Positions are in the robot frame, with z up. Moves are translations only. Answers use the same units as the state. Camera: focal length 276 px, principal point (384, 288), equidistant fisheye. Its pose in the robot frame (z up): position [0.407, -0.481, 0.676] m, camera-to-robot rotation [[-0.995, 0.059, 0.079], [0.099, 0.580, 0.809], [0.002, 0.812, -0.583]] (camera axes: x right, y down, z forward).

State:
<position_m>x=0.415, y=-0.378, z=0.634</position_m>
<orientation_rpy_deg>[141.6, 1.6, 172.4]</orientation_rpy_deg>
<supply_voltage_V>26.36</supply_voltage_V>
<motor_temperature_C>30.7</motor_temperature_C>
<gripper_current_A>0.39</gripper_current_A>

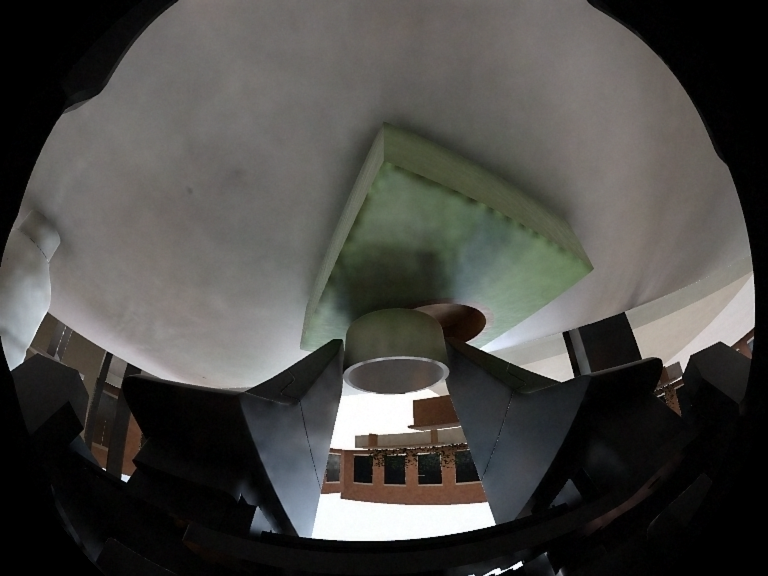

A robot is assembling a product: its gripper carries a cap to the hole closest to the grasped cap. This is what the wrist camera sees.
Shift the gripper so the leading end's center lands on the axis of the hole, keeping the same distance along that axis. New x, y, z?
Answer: x=0.398, y=-0.375, z=0.634
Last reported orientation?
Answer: [141.6, 1.6, 172.4]
